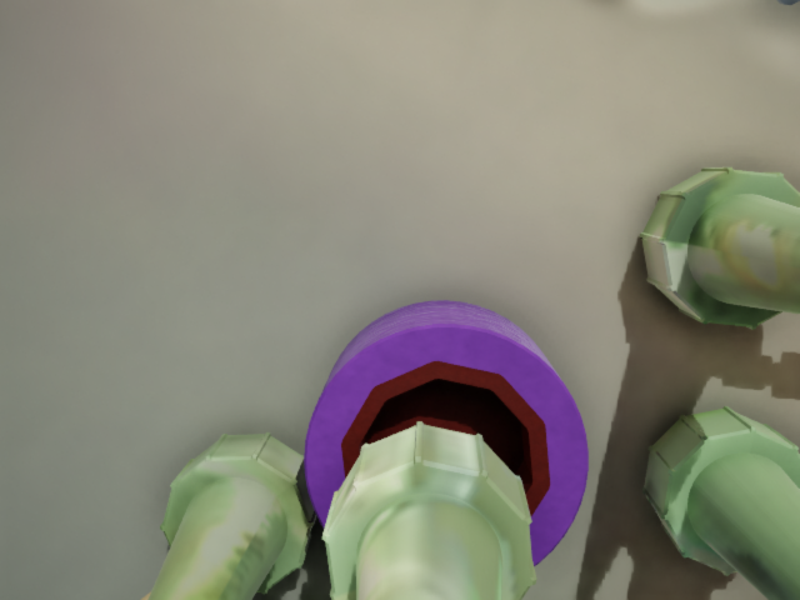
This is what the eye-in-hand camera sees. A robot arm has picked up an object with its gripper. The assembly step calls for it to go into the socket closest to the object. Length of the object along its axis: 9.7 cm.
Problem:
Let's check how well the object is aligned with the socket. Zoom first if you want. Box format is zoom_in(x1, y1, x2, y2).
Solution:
zoom_in(250, 180, 670, 600)
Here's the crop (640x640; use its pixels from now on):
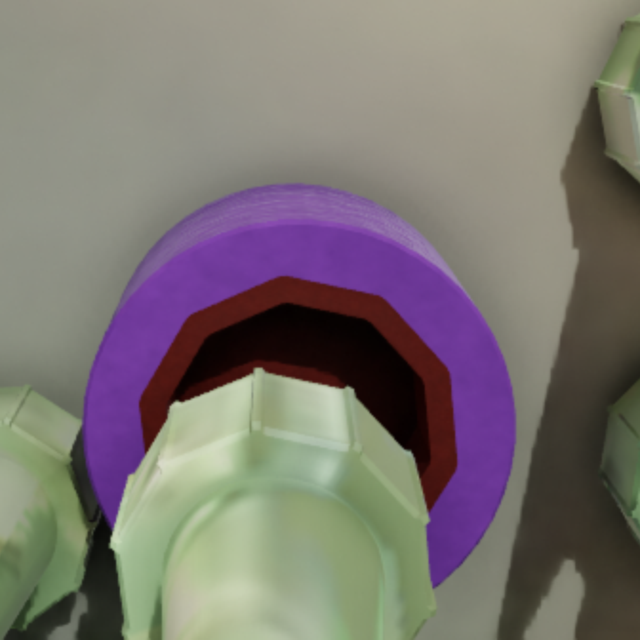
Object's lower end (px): (274, 507)
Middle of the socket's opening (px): (298, 433)
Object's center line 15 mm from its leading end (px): (273, 577)
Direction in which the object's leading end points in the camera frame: [0.04, -0.20, 0.98]
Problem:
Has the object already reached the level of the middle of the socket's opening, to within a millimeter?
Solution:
No
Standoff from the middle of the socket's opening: 19 mm
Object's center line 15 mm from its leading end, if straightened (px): (275, 571)
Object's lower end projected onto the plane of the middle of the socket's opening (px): (272, 445)
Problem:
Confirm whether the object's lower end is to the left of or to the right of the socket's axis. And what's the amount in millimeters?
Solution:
3 mm left
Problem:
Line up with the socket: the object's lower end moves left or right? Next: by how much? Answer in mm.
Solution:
3 mm right
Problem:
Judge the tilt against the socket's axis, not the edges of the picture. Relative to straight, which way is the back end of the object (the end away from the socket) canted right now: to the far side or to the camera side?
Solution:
Far side
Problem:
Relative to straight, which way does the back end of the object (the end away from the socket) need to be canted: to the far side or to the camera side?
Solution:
Camera side
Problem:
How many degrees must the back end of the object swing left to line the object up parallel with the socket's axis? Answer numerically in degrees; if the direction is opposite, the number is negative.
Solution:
-1
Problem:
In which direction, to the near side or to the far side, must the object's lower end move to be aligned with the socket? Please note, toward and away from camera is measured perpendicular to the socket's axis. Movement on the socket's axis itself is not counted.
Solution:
Near side
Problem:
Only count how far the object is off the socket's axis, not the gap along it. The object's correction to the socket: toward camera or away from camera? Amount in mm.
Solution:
Toward camera, 1 mm.
